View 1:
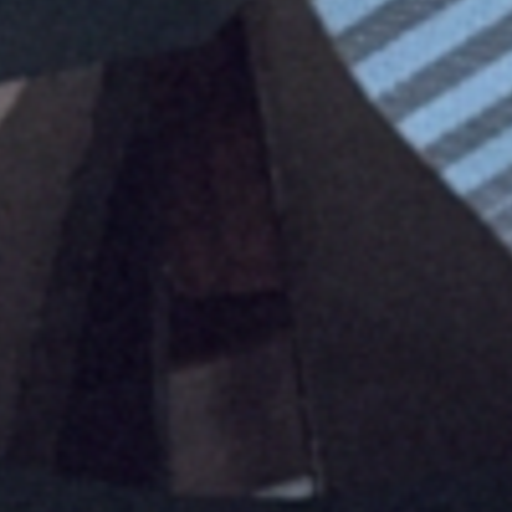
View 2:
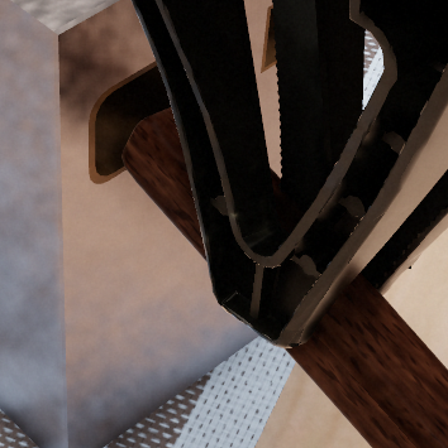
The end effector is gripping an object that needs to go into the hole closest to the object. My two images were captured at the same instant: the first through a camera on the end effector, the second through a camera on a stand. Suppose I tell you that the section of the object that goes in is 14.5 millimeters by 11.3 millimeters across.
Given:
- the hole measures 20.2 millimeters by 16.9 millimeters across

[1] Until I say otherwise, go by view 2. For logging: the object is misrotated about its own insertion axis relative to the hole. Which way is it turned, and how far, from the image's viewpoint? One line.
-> clockwise 12 degrees

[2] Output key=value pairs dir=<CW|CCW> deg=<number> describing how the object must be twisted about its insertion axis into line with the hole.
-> dir=CCW deg=12

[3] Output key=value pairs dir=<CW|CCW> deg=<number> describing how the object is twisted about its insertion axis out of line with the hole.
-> dir=CW deg=12

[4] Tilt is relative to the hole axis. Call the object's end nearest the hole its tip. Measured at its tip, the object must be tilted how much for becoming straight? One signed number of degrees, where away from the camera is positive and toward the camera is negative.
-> +10°

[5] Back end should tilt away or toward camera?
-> toward

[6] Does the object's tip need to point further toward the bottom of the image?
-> Yes

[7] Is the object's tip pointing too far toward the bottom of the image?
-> No

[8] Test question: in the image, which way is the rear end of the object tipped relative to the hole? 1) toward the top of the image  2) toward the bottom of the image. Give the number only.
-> 2

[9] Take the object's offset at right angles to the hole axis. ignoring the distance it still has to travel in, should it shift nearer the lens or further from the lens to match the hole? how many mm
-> further from the lens, 3.2 mm

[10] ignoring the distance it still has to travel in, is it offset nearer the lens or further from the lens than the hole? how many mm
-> nearer the lens, 3.2 mm

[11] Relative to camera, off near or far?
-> Near
